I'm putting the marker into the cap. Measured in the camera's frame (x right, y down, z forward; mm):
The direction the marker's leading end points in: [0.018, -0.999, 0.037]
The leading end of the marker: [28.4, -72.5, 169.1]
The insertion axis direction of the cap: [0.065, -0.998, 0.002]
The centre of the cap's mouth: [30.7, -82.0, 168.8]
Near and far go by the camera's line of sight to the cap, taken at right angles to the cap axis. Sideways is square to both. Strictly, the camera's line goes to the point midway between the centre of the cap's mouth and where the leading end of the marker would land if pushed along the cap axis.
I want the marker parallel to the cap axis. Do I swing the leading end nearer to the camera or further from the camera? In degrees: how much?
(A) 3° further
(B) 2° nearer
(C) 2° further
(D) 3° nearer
B
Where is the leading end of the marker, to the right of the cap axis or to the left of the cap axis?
Left
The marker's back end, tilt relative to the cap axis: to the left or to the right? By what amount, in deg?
Right, 3°
